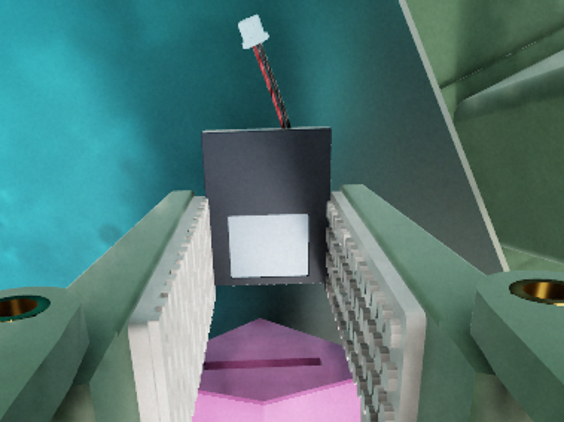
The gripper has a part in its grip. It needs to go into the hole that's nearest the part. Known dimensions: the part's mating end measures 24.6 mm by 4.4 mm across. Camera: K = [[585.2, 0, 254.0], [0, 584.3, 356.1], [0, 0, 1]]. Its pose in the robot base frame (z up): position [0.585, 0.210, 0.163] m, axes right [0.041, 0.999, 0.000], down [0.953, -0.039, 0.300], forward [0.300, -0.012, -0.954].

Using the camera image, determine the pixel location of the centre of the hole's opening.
[262, 363]
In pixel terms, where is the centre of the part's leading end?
[269, 281]
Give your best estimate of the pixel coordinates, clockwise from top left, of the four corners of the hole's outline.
[204, 362], [319, 357], [322, 365], [202, 370]
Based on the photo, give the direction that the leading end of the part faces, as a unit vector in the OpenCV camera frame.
[0.04, 0.90, 0.44]
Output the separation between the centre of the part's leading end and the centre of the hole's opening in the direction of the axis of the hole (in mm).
17.4 mm
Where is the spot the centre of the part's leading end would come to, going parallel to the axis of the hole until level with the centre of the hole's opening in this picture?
[272, 358]
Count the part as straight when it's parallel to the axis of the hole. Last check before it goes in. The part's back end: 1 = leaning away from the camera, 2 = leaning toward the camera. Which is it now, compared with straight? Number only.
2
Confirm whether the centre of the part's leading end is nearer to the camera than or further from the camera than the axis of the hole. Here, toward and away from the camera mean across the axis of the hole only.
further
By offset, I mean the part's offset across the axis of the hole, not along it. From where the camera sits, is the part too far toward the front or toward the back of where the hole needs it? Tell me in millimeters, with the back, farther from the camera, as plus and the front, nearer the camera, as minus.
+3.3 mm
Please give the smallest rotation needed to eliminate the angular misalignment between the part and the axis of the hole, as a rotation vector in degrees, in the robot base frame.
[0, -9, 0]
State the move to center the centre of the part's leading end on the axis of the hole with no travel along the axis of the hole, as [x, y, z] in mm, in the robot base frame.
[0.0, -2.3, 3.3]
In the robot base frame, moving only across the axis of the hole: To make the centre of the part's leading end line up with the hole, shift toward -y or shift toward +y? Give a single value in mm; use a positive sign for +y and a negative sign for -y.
-2.3
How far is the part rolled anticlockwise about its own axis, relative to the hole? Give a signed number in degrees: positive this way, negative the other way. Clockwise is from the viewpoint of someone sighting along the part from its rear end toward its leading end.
-2
